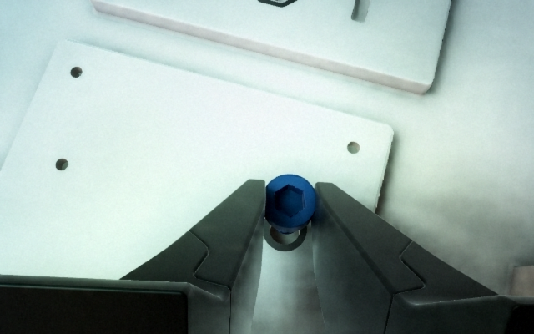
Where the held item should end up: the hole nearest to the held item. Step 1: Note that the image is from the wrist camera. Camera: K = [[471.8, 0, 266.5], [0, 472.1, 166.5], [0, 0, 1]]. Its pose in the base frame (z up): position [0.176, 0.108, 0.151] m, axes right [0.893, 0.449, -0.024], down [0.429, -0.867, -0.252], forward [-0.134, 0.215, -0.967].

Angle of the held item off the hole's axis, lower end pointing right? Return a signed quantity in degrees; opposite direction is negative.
0
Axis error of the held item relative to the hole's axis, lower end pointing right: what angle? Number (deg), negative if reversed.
0
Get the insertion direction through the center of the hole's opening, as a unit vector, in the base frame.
[0.00, 0.00, -1.00]
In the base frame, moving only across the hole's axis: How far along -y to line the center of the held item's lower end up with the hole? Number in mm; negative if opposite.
2.4
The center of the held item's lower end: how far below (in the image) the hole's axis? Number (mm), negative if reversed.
-2.4
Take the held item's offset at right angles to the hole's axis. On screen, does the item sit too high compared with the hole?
Yes
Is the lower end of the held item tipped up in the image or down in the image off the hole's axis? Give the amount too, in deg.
1° down
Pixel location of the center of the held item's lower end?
(286, 220)
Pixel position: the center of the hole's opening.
(284, 228)
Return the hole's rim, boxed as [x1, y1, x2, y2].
[269, 213, 299, 244]
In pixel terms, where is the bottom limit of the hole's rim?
(284, 244)
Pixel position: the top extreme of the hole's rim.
(284, 213)
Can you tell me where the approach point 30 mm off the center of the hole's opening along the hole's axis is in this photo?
(286, 212)
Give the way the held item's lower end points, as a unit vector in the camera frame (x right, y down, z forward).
[0.02, 0.27, 0.96]
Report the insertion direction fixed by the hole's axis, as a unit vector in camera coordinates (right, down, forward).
[0.02, 0.25, 0.97]
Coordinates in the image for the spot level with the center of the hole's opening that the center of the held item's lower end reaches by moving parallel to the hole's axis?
(286, 220)
